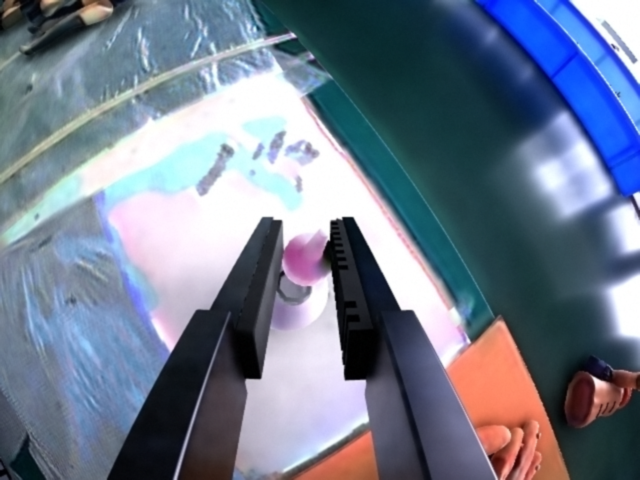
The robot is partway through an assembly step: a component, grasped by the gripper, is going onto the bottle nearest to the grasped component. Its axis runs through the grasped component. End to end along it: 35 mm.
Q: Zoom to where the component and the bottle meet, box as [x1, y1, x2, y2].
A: [230, 190, 360, 320]
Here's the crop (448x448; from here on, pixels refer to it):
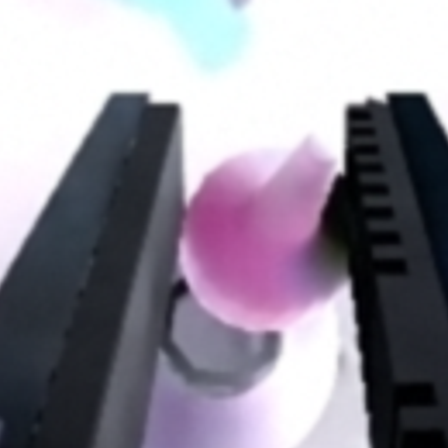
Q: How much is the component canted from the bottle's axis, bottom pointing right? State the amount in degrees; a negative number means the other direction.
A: 0.4
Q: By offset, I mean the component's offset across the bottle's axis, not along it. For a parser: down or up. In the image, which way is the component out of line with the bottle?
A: up
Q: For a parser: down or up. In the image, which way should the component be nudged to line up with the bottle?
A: down
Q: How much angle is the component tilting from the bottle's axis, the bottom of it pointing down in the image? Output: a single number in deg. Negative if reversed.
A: 0.9
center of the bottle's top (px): [218, 325]
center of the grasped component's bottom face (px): [261, 250]
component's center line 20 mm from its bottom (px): [289, 197]
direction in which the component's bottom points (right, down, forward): [-0.16, 0.28, 0.95]
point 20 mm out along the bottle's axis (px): [238, 294]
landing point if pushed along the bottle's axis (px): [259, 253]
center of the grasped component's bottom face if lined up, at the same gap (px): [220, 323]
